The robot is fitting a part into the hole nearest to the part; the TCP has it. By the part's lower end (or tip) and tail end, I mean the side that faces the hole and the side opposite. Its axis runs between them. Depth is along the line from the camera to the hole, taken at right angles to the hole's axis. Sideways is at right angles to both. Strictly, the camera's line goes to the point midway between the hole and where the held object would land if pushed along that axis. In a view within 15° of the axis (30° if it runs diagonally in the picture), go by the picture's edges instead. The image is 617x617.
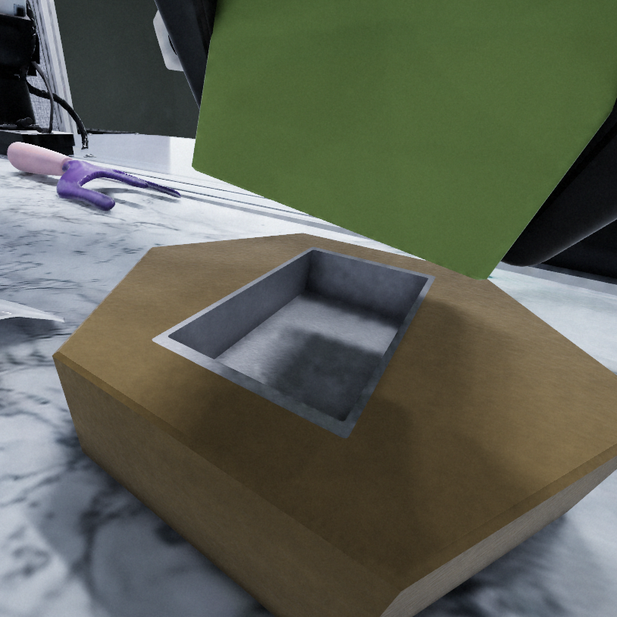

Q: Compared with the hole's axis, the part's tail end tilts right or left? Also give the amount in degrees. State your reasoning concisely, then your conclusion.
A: Lower end at (379, 198)
20 mm back along its center line: (452, 43)
If it were straight, that would be at (424, 39)
The difference has a component of 29.6 px right
At about 8.24 px/mm, that's 29.6 / 8.24 = 3.6 mm
Its tail end leans asin(3.6 / 20) = 10° that way, so its lower end points left
Final answer: 10° right
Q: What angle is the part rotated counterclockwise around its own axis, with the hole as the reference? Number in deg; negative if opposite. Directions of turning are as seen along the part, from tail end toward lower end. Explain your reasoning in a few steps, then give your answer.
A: Across its lower end, its midline runs from (297, 170) to (480, 232)
Matched to the hole, that would run from (298, 170) to (480, 233)
So it's rolled about 2° counterclockwise
Final answer: 2
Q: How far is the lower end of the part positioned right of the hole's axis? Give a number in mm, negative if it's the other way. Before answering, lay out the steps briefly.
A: Lower end at (379, 198), hole at (322, 301)
Gap along the axis ≈ 23.1 mm
Pushed straight in, it lands at (346, 317)
Its miss has a component of 27.1 px right
Scale that way ≈ 4.82 px/mm
Offset = 27.1 / 4.82 = 5.6 mm
Final answer: 5.6
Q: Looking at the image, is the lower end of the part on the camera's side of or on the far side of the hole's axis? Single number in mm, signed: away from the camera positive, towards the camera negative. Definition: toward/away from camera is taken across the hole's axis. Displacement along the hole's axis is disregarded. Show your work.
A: Lower end at (379, 198), hole at (322, 301)
Gap along the axis ≈ 23.1 mm
Pushed straight in, it lands at (346, 317)
Its miss has a component of 10.6 px towards the camera
Scale that way ≈ 2.08 px/mm
Offset = 10.6 / 2.08 = 5.1 mm
Final answer: -5.1
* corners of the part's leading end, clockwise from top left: (188, 168), (346, 171), (479, 214), (484, 284)
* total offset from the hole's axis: 7.6 mm
